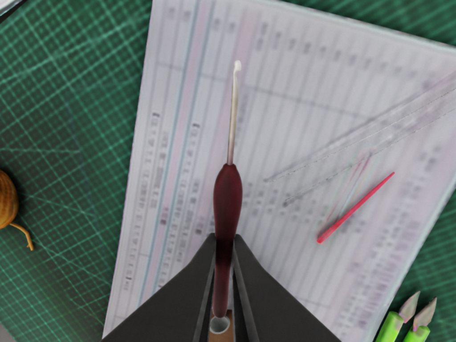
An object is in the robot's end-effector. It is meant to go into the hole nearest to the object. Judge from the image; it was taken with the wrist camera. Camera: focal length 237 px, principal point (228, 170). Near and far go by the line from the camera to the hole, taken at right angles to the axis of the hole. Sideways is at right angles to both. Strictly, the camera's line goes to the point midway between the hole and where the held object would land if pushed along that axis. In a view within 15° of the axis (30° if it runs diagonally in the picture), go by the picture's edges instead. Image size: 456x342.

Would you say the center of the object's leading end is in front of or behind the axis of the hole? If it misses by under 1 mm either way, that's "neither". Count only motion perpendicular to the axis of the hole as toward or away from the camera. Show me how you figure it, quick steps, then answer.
Leading end at (219, 314), hole at (219, 324)
Gap along the axis ≈ 0.9 mm
Pushed straight in, it lands at (219, 315)
Its miss has a component of 6.6 px away from the viewer
Scale that way ≈ 1.63 px/mm
Offset = 6.6 / 1.63 = 4.0 mm
Answer: behind
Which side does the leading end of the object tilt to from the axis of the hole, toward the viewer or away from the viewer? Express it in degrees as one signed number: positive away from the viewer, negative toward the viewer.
11
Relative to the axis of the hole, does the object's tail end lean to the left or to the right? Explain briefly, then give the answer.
Leading end at (219, 314)
50 mm back along its center line: (223, 256)
If it were straight, that would be at (189, 256)
The difference has a component of 29.9 px to the right
At about 2.15 px/mm, that's 29.9 / 2.15 = 13.9 mm
Its tail end leans asin(13.9 / 50) = 16° that way, so its leading end points to the left
Answer: right
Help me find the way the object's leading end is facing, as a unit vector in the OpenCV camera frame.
[-0.06, 0.86, 0.50]
